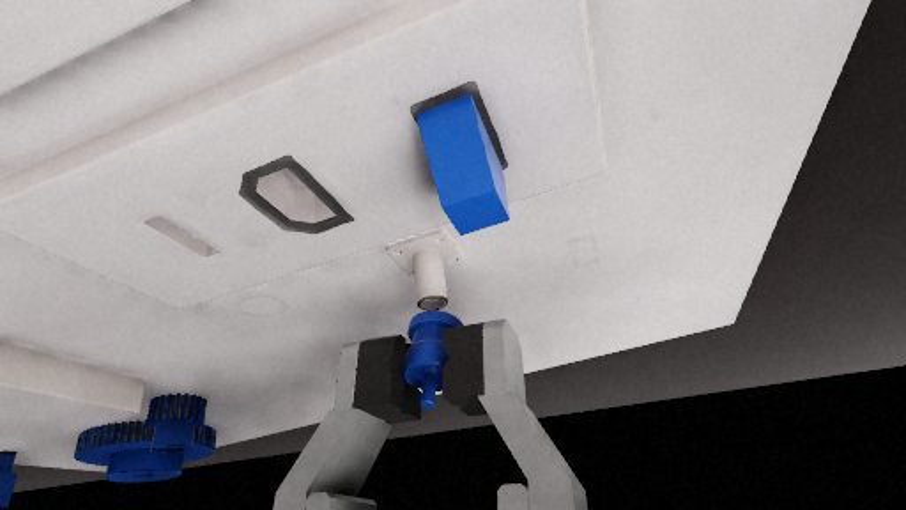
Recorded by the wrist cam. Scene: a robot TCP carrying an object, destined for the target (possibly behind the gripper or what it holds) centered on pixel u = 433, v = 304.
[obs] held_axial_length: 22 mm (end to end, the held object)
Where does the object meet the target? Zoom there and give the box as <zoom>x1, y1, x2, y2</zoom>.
<zoom>340, 270, 540, 470</zoom>
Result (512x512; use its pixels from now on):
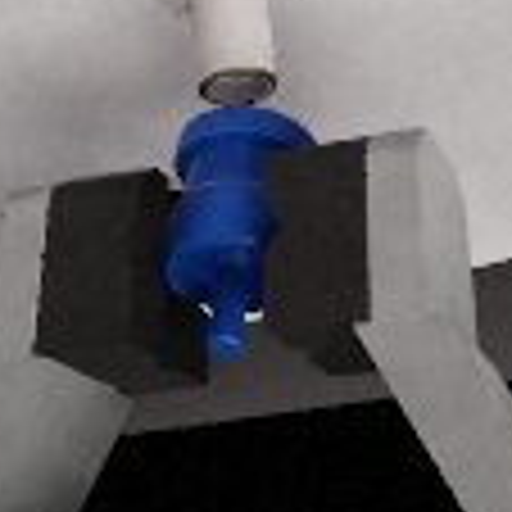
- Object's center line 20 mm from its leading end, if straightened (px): [274, 345]
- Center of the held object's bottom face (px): [249, 147]
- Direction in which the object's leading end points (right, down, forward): [0.08, -0.71, 0.70]
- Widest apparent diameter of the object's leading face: 144 px
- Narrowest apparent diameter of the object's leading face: 86 px
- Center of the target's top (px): [238, 90]
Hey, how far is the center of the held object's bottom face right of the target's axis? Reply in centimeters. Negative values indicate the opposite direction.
+0.03
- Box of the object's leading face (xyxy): [177, 102, 320, 189]
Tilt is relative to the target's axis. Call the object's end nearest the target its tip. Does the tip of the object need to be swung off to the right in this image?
No.
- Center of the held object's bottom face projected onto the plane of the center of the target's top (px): [241, 89]
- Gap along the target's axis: 0.65 cm
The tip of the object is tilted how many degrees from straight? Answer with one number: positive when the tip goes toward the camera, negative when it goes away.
-14°
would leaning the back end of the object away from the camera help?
yes
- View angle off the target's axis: 65°
